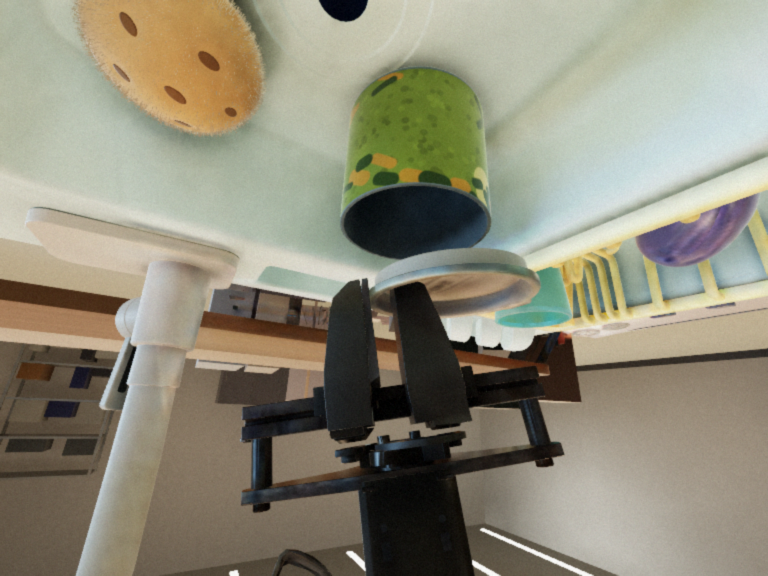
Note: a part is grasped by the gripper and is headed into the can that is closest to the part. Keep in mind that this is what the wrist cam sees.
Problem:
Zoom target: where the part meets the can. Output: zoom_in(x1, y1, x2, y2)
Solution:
zoom_in(270, 30, 700, 460)
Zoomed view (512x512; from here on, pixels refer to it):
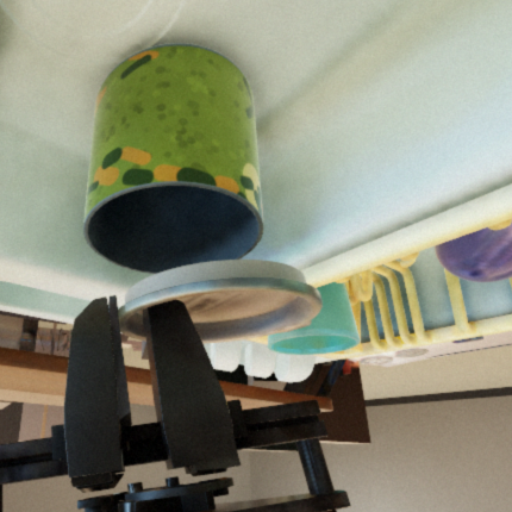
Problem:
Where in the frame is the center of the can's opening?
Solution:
(171, 238)
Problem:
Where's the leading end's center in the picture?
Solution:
(213, 295)
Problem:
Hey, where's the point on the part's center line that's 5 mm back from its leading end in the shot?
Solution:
(214, 309)
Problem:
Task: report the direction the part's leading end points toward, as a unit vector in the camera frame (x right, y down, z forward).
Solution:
[-0.05, -0.95, 0.30]
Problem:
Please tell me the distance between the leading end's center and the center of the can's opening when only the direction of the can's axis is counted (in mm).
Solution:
22.7
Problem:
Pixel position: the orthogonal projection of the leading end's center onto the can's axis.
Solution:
(171, 297)
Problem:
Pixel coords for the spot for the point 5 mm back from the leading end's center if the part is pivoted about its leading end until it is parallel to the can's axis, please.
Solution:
(213, 309)
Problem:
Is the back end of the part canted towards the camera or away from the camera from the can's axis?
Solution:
Away
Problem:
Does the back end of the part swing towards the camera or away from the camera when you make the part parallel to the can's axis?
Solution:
Towards
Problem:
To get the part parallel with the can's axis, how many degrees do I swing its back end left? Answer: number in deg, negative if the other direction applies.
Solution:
4.6
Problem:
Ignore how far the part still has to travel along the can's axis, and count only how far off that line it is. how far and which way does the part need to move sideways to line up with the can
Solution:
14.0 mm left
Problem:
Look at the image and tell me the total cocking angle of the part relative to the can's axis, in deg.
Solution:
5.5
